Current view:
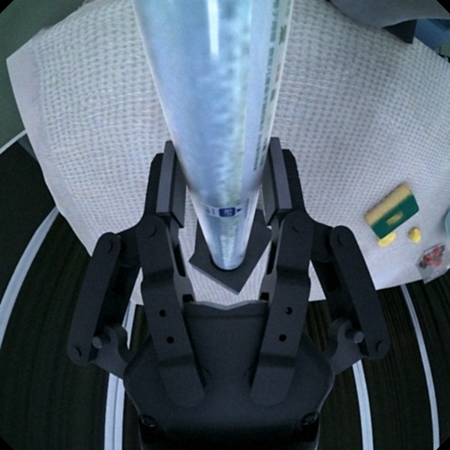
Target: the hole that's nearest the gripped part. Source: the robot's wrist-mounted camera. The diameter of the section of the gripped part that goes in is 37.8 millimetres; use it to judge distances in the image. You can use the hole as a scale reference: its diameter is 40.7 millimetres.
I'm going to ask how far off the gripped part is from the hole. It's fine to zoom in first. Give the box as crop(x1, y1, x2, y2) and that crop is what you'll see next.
crop(170, 200, 270, 300)
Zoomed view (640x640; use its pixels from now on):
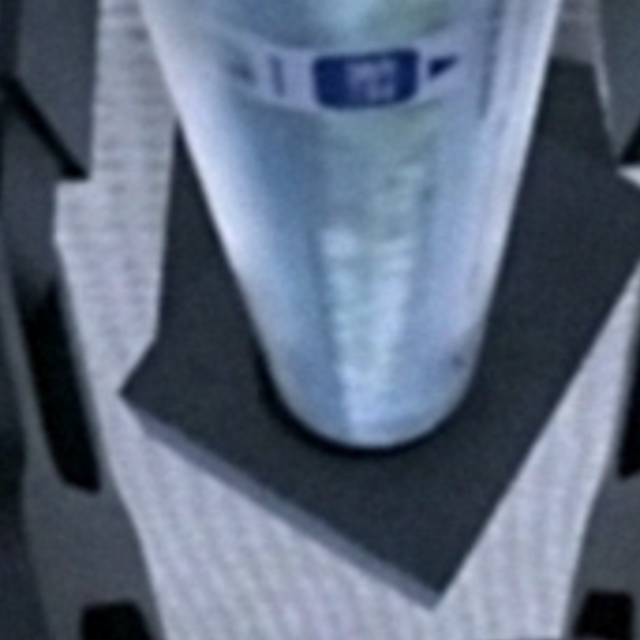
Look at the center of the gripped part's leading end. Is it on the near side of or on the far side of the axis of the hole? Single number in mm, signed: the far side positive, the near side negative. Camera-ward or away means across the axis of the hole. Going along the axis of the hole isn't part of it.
0.1
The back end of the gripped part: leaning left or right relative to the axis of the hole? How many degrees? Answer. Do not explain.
1° left
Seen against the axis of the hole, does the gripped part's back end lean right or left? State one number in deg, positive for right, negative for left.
-1
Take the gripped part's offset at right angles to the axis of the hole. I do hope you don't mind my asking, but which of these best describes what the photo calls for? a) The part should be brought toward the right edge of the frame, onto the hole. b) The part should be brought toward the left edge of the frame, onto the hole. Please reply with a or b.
b
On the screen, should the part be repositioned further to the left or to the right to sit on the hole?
It should be repositioned further to the left.
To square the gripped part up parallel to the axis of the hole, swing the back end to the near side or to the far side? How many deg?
1° to the far side
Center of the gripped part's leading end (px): (372, 345)
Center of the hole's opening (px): (359, 351)
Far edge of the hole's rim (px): (361, 246)
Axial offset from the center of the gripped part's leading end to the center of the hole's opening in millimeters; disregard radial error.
Can't tell exactly at this size: probably 0 to 15 mm. A closer look would help.
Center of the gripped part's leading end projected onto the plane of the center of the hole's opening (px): (371, 350)
